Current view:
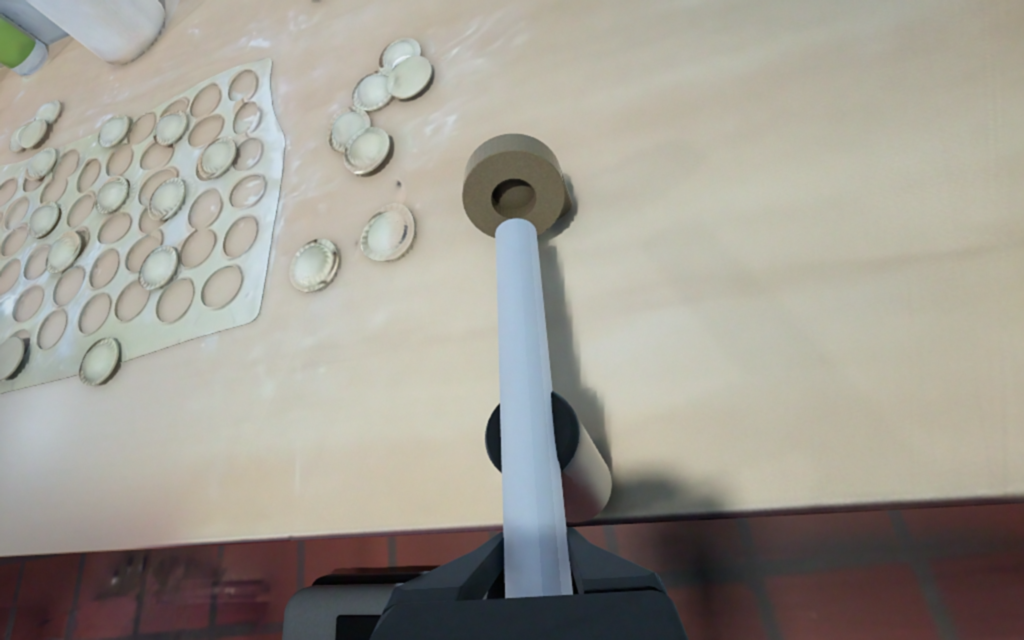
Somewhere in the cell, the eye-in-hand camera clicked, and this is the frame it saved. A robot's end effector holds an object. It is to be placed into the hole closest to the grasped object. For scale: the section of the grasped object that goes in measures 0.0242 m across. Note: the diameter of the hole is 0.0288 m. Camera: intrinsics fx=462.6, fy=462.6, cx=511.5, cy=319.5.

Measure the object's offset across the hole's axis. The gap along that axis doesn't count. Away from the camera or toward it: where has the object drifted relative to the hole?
Away from it

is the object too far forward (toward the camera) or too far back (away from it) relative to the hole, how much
too far back, 2.8 mm

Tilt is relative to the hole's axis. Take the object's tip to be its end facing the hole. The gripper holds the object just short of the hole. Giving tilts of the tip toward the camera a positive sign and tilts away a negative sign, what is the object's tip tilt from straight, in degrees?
+9°

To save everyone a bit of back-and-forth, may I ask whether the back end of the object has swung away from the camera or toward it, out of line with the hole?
Away

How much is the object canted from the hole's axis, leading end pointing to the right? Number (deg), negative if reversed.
-1

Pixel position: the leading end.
[515, 233]

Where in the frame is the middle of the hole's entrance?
[513, 199]

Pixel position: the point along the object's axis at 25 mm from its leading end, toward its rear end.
[517, 265]

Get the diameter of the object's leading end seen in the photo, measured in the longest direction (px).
41

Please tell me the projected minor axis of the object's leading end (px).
30

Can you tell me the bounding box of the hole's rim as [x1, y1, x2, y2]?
[491, 178, 536, 218]

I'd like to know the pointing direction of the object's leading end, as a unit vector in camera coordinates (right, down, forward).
[-0.04, -0.81, 0.58]

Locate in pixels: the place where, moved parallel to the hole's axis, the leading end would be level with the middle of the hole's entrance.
[514, 203]
